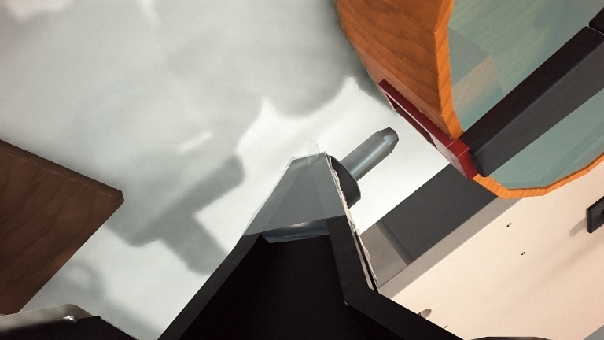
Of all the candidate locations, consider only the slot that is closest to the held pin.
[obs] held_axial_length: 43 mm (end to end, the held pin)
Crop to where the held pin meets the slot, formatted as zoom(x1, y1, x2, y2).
zoom(320, 60, 480, 220)
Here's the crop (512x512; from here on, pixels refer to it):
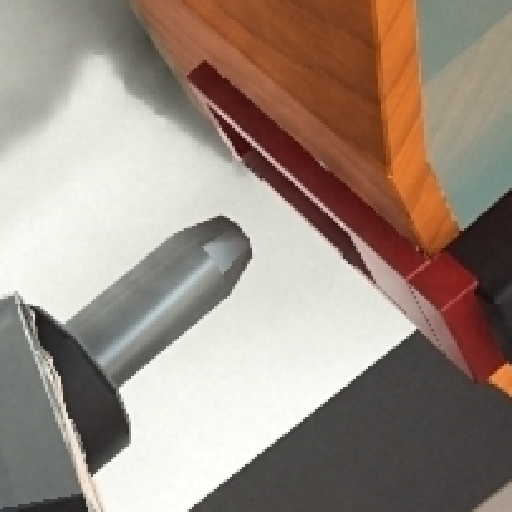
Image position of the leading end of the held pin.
(235, 235)
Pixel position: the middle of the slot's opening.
(290, 191)
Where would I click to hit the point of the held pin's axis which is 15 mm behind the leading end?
(122, 328)
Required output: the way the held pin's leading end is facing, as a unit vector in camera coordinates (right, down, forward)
[0.76, -0.62, 0.19]
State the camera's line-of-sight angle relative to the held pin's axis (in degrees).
68°
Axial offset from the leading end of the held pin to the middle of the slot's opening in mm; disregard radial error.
9 mm
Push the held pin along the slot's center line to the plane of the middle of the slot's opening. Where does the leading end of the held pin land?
(302, 178)
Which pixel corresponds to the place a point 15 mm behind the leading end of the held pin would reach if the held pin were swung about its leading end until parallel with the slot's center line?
(118, 332)
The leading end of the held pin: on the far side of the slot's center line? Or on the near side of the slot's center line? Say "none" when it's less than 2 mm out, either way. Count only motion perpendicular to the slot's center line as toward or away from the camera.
near side
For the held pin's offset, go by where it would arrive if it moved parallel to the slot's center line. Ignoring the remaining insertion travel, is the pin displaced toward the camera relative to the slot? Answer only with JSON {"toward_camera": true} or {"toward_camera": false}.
{"toward_camera": true}
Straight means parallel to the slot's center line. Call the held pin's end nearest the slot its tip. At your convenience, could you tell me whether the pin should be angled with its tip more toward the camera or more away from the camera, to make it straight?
Toward
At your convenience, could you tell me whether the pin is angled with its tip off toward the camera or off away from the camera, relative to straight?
Away
